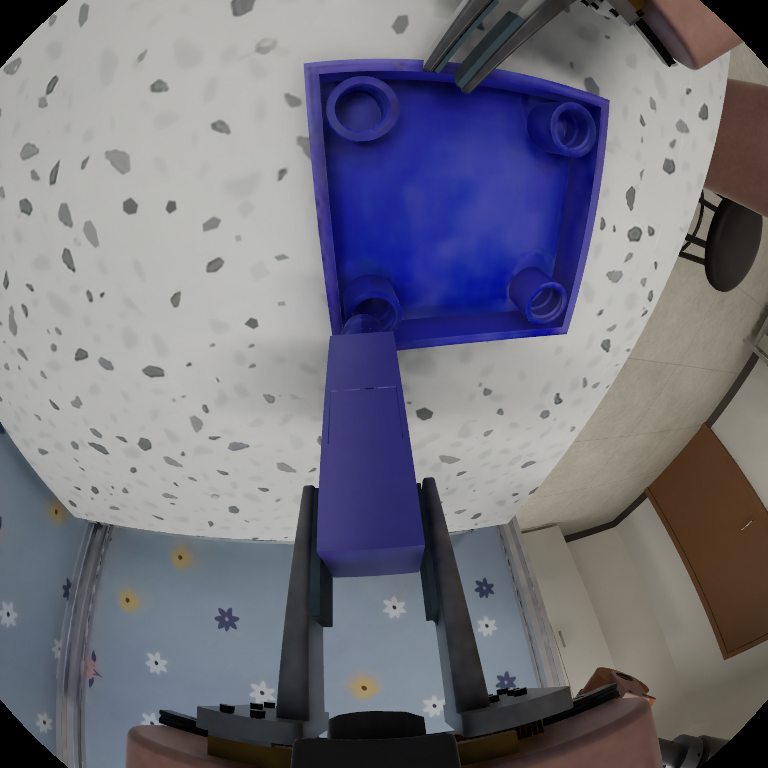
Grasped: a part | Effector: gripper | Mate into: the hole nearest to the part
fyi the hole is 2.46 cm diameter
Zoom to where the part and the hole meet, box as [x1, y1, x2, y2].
[260, 260, 460, 460]
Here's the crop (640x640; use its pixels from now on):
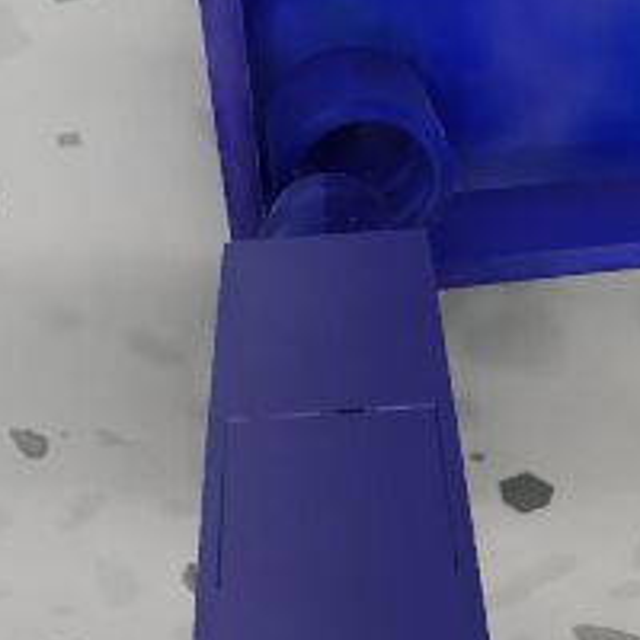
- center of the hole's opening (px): (364, 183)
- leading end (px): (329, 221)
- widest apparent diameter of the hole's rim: 141 px
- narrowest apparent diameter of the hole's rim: 121 px
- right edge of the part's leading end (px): (388, 210)
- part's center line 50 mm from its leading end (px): (337, 426)
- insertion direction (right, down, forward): [-0.15, -0.64, 0.75]
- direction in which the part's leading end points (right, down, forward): [-0.07, -0.68, 0.73]
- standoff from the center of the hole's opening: 7.6 mm
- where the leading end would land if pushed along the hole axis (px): (325, 199)
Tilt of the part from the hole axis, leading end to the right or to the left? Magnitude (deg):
right, 5.1 degrees
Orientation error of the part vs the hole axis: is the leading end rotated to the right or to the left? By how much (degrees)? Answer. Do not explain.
right, 5.1 degrees
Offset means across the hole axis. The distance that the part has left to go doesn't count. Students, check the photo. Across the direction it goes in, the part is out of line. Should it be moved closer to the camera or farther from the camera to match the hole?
Closer
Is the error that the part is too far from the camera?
Yes
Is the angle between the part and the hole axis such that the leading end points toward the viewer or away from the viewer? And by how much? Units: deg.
toward, 1.8 degrees
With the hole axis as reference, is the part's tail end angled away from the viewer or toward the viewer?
away
